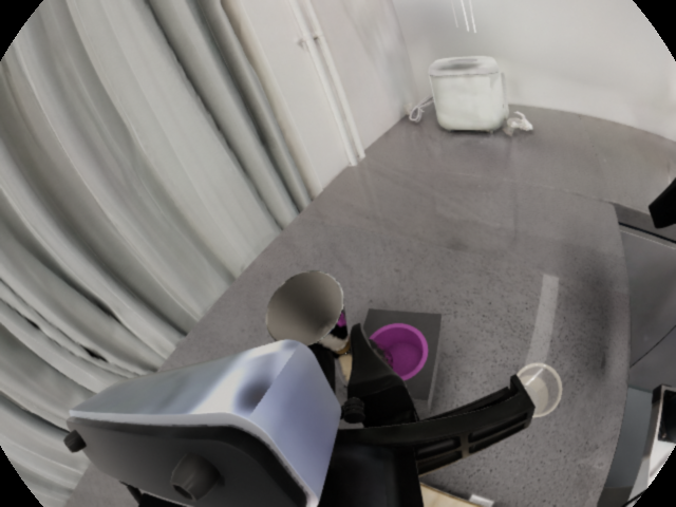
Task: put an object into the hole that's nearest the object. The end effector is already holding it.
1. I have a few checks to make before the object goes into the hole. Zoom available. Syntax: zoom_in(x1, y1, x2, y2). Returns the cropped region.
zoom_in(260, 217, 550, 507)
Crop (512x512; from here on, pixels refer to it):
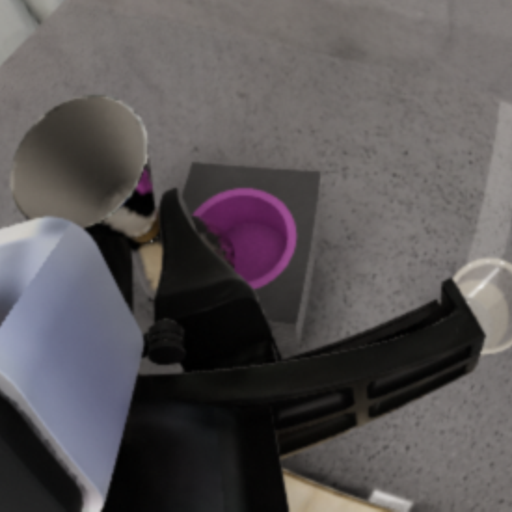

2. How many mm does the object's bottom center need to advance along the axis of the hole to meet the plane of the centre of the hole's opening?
25.2 mm

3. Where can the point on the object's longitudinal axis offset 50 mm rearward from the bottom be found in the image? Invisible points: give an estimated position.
[151, 231]

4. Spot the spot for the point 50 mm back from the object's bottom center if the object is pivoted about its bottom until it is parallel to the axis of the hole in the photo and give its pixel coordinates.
[155, 216]

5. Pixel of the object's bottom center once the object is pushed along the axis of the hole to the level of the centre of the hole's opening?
[196, 279]

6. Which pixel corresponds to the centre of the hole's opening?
[238, 238]

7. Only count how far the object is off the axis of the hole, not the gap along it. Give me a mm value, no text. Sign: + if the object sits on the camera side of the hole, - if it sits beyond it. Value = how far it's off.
11.3

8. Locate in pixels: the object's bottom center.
[185, 262]

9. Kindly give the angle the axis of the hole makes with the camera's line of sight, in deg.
25°

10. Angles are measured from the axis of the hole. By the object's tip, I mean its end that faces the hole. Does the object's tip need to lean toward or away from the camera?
It needs to lean toward the camera.

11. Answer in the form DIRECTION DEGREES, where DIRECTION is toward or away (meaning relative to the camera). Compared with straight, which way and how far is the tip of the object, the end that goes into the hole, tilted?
away 6

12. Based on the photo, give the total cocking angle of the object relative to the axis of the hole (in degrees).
7°
